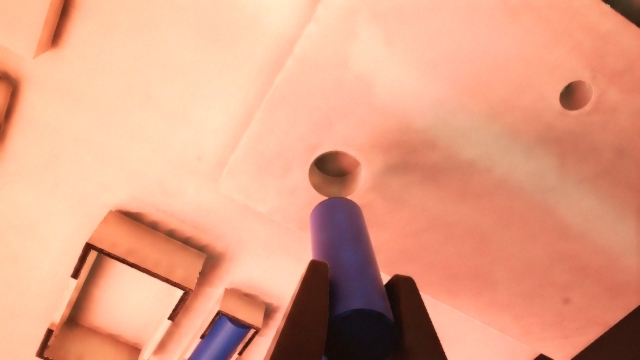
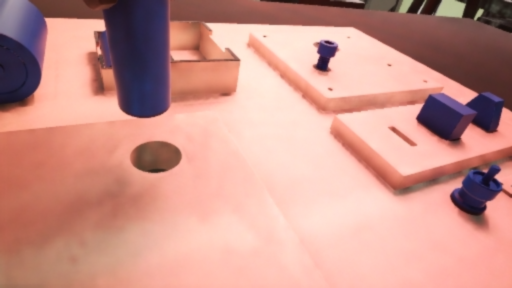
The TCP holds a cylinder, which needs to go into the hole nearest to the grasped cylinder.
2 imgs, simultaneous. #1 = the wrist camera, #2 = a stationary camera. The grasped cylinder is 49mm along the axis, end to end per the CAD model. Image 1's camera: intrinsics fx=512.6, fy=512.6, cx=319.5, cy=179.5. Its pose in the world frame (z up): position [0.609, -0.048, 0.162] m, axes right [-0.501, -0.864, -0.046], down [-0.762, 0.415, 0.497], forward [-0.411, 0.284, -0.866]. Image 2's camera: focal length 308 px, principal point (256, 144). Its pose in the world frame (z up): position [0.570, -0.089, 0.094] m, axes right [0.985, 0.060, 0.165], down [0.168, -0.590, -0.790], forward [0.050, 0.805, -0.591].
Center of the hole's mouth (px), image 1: (336, 175)
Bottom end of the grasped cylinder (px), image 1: (336, 220)
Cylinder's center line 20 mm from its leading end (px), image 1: (343, 259)
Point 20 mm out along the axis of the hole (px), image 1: (334, 210)
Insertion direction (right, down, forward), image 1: [0.05, -0.50, 0.87]
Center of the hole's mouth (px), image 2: (156, 155)
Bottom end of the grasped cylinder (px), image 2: (145, 102)
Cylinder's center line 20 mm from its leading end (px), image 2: (140, 44)
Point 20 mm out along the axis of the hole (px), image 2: (154, 106)
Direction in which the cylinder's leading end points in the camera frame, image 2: [-0.18, 0.70, 0.70]
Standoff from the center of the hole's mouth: 0.0199 m
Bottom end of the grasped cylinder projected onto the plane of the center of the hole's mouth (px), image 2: (147, 151)
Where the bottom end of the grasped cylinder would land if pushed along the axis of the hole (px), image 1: (337, 185)

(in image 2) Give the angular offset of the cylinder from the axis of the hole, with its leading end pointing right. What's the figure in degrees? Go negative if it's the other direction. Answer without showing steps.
1

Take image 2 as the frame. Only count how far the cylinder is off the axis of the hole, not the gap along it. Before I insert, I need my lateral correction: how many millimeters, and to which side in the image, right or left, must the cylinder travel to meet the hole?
2.8 mm, right

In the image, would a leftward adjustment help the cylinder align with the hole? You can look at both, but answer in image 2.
No

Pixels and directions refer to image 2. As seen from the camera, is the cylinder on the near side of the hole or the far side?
far

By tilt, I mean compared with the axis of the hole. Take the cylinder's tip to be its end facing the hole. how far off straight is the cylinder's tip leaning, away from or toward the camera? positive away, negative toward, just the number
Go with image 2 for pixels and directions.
+8°

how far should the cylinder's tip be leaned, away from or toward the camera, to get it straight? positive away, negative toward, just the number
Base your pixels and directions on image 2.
-8°

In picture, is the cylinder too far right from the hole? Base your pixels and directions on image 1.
Yes

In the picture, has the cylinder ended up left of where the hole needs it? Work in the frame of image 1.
No
